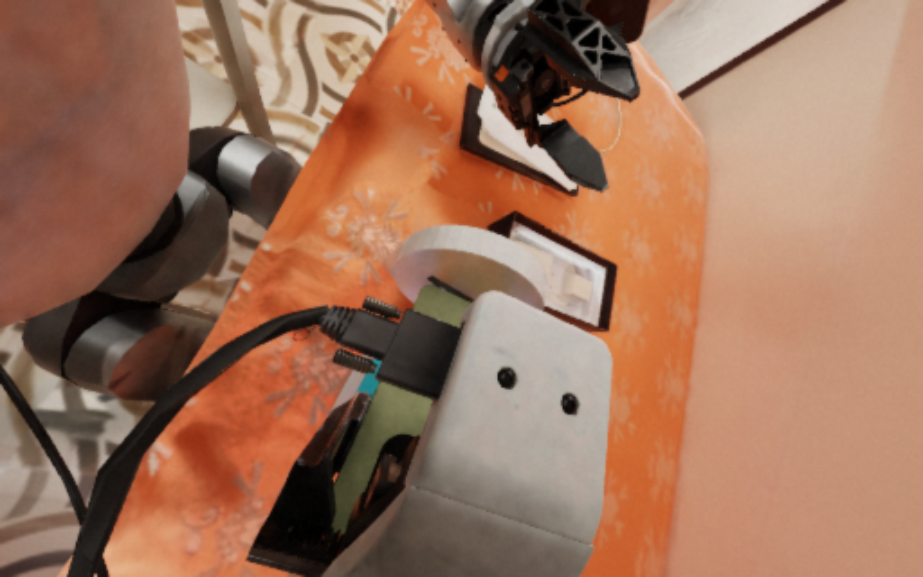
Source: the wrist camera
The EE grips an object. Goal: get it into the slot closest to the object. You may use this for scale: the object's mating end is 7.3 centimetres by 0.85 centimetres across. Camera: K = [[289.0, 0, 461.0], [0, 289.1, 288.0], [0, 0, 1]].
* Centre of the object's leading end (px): (464, 301)
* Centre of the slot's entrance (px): (465, 298)
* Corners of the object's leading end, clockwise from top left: (428, 282), (501, 315), (497, 320), (426, 287)
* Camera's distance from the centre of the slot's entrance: 24.4 cm
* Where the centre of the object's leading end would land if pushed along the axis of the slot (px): (465, 296)
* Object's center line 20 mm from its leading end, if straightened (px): (457, 323)
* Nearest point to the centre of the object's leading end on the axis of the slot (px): (463, 303)
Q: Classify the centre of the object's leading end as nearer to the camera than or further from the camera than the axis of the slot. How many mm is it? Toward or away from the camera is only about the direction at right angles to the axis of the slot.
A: Can't tell exactly from this view: probably between 8.0 mm nearer and 7.0 mm further. I'd look again from closer, or from another side.
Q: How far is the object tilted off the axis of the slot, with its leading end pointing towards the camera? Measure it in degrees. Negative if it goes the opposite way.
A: -12
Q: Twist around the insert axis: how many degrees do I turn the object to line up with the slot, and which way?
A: 15°, clockwise
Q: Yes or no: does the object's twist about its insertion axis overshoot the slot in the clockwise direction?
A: No
